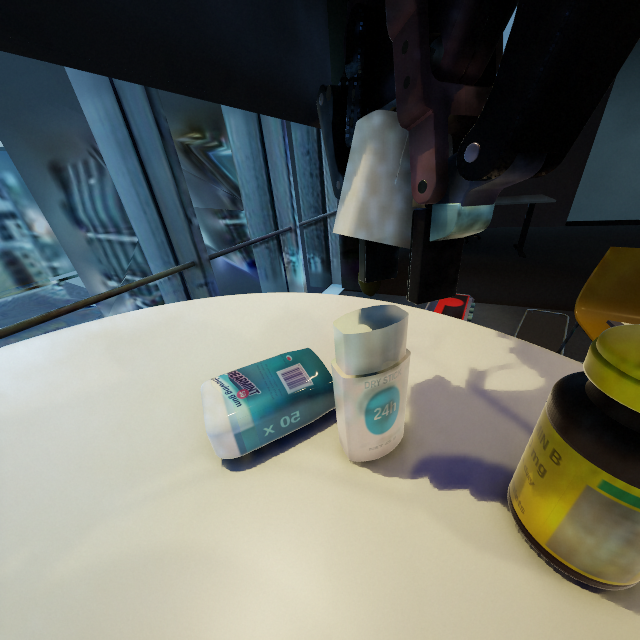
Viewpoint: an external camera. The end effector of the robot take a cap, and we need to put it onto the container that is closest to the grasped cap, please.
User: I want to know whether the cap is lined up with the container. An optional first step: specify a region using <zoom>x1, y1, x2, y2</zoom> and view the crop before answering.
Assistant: <zoom>250, 130, 500, 380</zoom>
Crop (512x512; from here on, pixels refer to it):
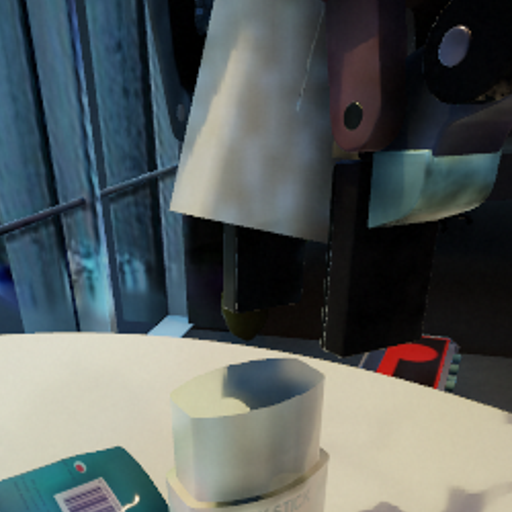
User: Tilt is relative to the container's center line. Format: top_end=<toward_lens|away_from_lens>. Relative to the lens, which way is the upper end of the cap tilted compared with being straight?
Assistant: top_end=away_from_lens
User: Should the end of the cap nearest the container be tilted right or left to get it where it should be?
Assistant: right
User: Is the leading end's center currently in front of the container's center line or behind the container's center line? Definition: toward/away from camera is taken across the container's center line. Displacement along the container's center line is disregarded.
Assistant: Behind
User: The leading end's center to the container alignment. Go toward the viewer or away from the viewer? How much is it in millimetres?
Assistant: 2.2 mm toward
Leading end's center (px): [269, 231]
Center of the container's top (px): [247, 384]
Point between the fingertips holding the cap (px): [309, 327]
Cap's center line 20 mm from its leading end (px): [296, 135]
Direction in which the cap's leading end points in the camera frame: [-0.20, 0.92, 0.33]
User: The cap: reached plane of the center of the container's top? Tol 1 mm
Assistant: No
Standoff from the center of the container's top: 37.9 mm
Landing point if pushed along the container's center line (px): [268, 380]
